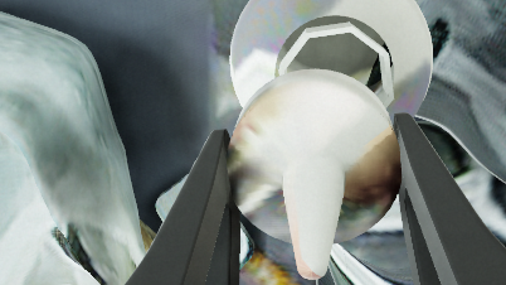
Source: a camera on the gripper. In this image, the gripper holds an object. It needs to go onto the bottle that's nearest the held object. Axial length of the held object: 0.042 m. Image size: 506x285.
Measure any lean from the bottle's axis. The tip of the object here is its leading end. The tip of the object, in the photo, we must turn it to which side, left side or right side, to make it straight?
left

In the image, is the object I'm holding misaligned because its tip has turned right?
Yes

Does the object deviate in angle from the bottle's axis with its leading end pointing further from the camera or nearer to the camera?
nearer

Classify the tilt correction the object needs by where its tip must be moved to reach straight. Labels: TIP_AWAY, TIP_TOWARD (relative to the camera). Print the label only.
TIP_AWAY

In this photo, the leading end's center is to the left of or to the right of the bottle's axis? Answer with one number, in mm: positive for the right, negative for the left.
-7.5

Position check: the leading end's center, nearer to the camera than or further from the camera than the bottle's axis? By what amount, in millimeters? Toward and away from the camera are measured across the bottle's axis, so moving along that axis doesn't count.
8.7 mm further
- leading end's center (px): (314, 142)
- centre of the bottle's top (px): (336, 84)
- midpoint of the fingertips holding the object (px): (312, 135)
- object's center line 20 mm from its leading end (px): (313, 191)
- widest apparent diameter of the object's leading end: 159 px
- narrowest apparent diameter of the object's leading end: 142 px
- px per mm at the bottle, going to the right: 3.8
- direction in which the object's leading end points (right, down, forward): [0.02, -0.31, 0.95]

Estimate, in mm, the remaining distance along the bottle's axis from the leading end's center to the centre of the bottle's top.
Hard to tell when looking along the axis: roughly 7 to 21 mm. A side view would settle it.
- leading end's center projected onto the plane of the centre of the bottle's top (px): (313, 119)
